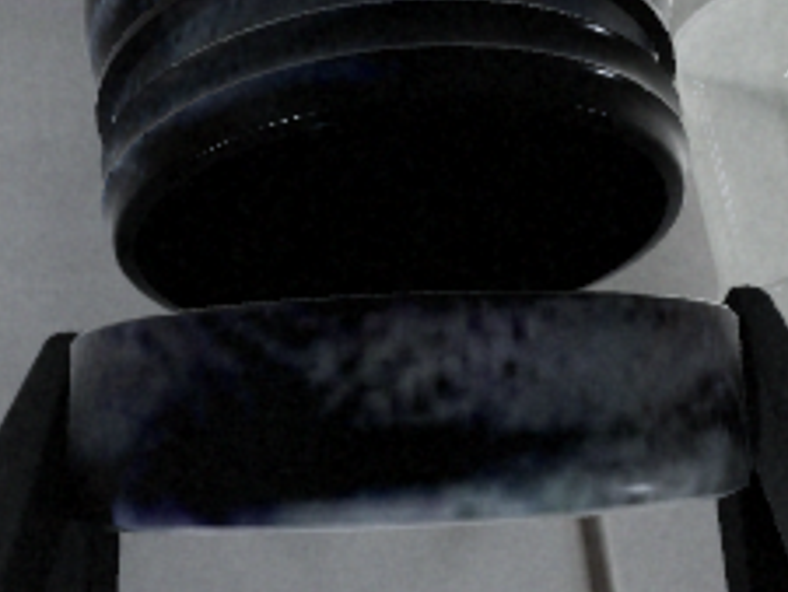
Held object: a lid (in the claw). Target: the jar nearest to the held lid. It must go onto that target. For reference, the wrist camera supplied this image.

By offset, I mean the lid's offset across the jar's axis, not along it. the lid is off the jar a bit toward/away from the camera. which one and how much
away, 3.7 mm

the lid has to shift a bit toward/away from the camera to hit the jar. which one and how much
toward, 3.7 mm

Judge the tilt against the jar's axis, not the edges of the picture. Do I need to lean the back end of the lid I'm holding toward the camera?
Yes.

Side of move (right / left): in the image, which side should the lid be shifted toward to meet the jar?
Right

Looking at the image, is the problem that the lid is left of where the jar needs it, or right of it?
It's left of it.

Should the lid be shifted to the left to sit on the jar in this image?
No

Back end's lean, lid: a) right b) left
b
